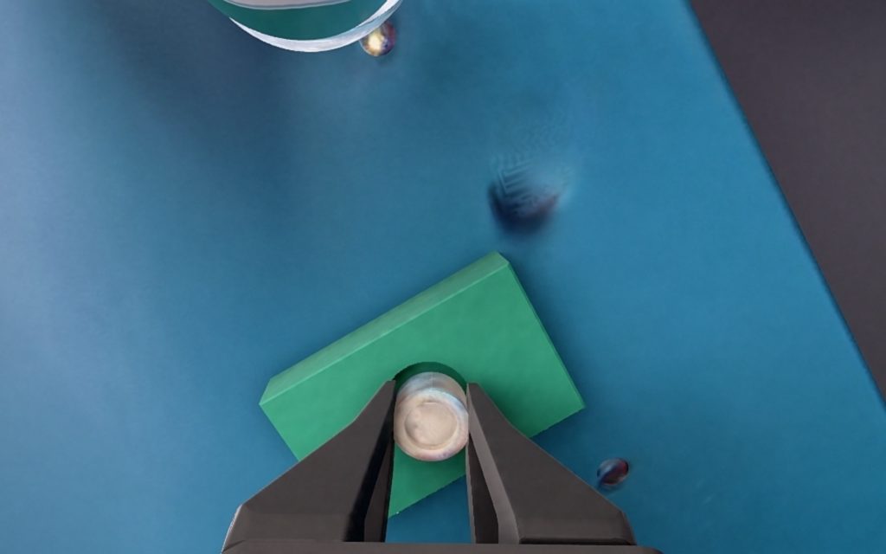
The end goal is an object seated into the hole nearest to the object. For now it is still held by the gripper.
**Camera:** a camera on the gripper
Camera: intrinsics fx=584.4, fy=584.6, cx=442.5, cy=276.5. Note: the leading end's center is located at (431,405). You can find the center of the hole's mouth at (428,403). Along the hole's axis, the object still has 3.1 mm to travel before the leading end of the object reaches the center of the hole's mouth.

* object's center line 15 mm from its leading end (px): (431,429)
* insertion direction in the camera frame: [-0.11, -0.21, 0.97]
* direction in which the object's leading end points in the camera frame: [-0.03, -0.21, 0.98]
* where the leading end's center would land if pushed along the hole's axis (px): (430,401)
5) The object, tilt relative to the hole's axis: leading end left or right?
right
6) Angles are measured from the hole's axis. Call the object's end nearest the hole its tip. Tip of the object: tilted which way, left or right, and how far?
5° to the right
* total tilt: 5°
